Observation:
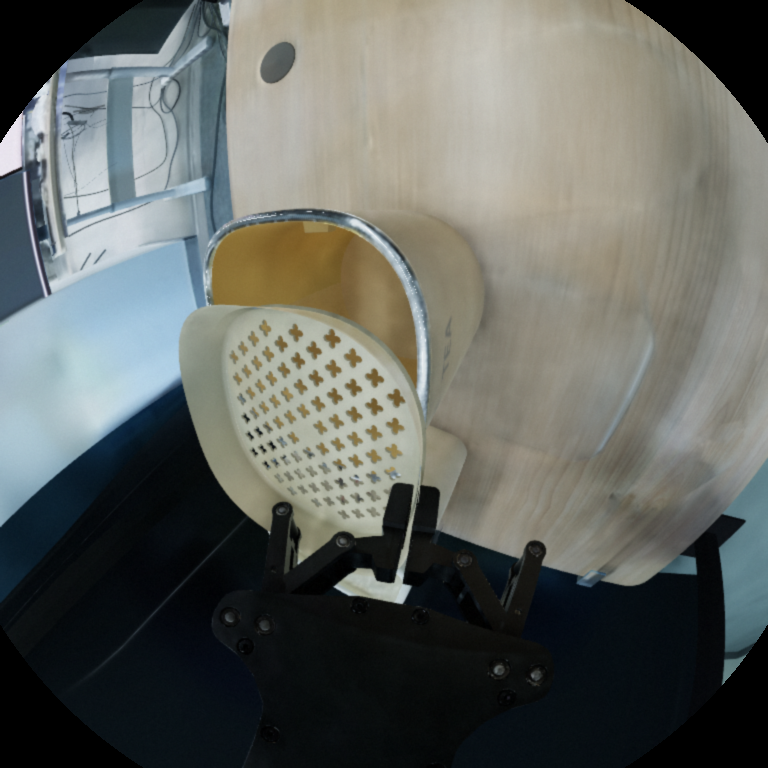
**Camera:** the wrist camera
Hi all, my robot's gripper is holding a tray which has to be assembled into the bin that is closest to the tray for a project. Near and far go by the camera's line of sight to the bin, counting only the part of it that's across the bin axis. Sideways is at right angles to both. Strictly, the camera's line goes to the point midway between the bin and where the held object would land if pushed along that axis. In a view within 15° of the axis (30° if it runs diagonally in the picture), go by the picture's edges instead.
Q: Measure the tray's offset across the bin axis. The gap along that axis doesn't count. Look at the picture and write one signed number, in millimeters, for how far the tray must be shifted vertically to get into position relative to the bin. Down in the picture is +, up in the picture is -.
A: -32 mm
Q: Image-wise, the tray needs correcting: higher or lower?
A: Higher
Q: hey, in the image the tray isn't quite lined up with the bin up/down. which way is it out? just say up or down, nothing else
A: down
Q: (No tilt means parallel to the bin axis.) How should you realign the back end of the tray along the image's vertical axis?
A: Tilt it down
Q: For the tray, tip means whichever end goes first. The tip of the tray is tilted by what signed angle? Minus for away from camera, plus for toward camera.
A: -8°
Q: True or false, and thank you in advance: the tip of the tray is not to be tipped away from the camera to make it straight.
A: True
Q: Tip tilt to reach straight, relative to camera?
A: 8° toward the camera.
